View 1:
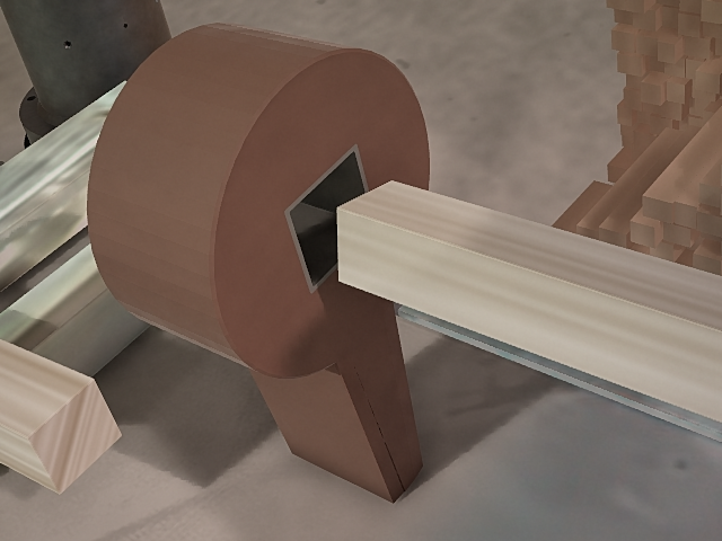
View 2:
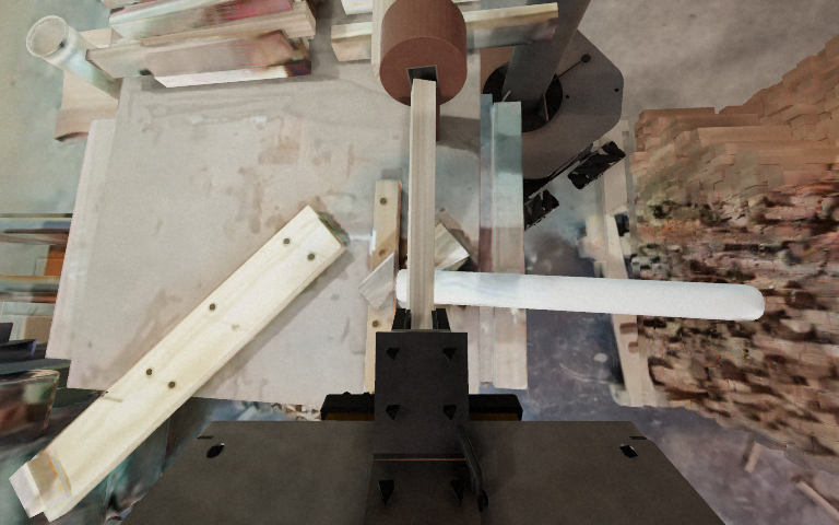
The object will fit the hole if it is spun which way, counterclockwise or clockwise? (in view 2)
counterclockwise
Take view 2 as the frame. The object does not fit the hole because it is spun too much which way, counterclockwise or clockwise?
clockwise
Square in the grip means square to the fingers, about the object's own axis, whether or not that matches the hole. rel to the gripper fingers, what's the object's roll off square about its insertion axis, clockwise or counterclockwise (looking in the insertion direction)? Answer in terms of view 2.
clockwise
